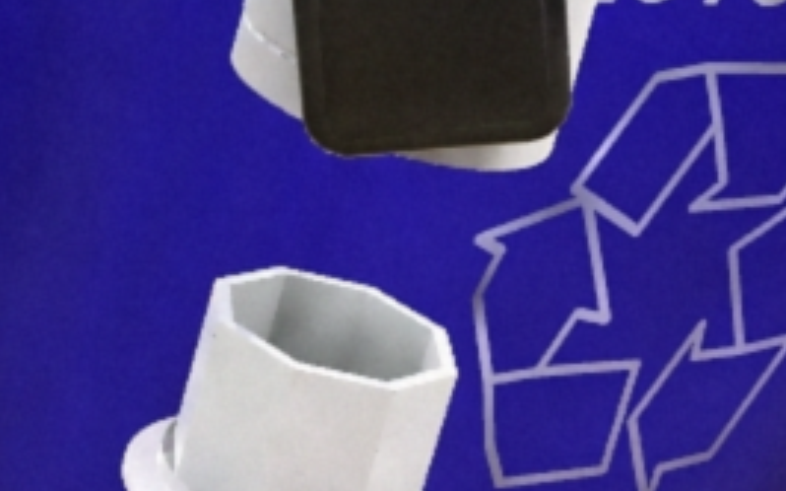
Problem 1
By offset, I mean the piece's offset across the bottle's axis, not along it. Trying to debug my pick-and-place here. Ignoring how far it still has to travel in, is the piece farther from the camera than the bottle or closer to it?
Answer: Closer
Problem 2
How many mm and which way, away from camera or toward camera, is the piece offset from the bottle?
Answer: 6.2 mm toward the camera.
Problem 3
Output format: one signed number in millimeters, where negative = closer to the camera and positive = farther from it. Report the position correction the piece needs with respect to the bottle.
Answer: 6.2
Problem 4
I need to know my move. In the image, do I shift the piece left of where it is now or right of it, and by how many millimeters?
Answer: Right of it, 0.8 mm
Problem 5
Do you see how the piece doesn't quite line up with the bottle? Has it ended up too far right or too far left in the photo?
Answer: It's ended up too far left.
